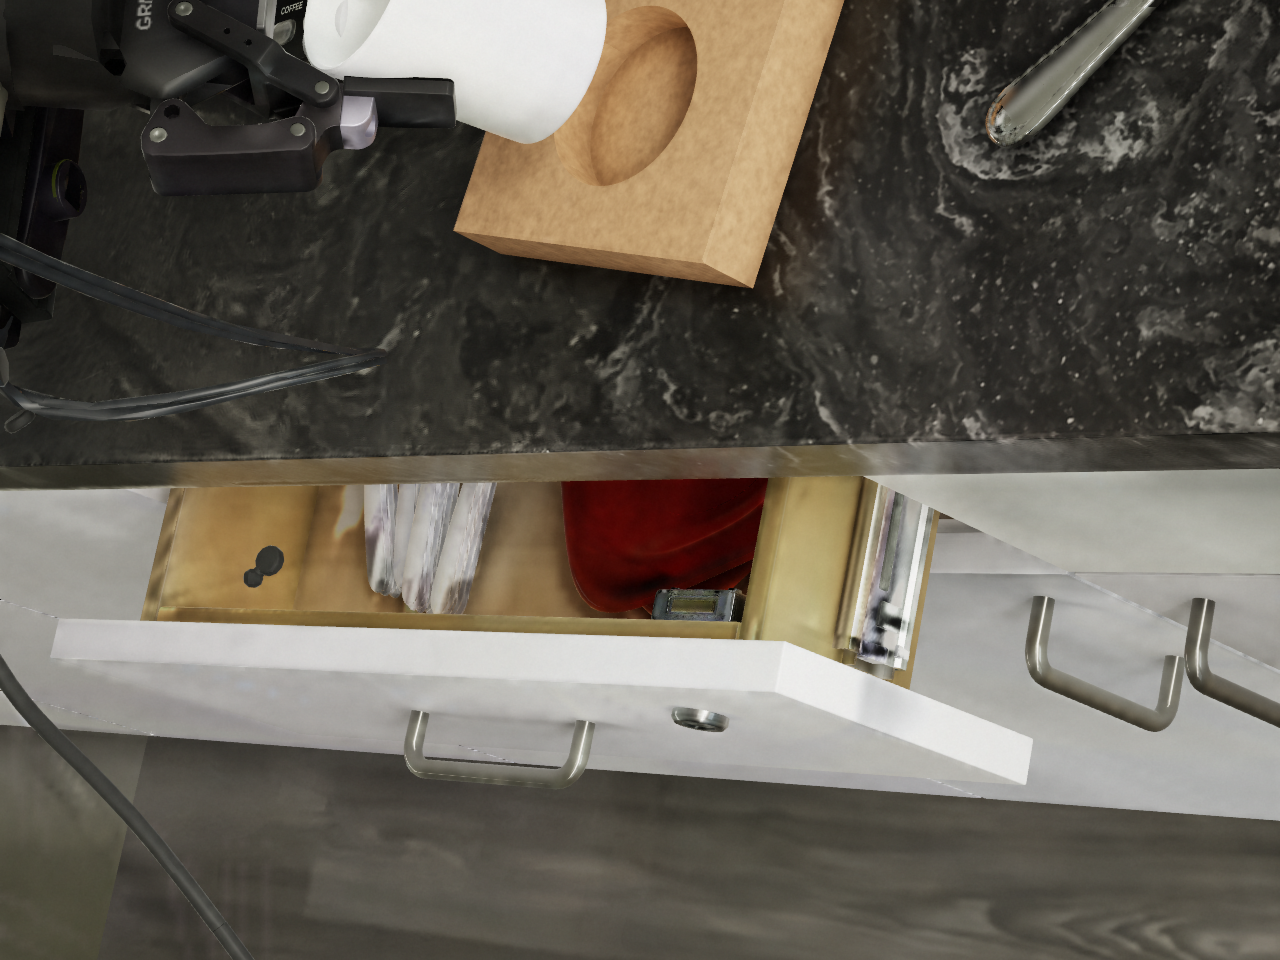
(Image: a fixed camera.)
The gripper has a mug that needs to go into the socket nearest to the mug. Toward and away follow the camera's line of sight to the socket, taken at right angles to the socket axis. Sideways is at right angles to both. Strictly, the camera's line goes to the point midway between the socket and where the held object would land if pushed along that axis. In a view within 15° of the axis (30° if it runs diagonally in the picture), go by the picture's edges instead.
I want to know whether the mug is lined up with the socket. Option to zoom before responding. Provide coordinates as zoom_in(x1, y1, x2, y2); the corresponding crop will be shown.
zoom_in(320, 0, 770, 450)
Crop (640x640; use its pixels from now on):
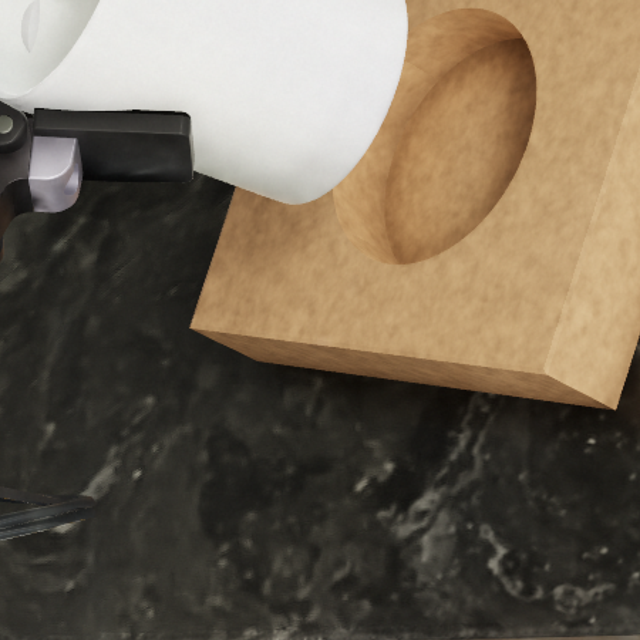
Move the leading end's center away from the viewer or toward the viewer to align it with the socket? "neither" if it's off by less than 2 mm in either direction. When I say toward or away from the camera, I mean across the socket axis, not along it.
neither
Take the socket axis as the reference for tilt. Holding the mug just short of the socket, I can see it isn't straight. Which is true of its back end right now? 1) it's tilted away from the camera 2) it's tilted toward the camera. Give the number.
1
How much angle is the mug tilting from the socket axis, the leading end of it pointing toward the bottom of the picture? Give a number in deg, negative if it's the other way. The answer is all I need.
-5
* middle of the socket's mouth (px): (432, 135)
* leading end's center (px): (337, 87)
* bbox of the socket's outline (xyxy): [332, 8, 536, 263]
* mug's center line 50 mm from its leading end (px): (171, 15)
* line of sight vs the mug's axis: 63°
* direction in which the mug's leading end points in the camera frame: [0.80, 0.28, 0.52]
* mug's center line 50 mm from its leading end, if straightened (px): (198, 9)
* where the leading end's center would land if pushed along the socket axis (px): (431, 140)
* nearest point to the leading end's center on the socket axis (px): (338, 83)
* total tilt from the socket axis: 13°
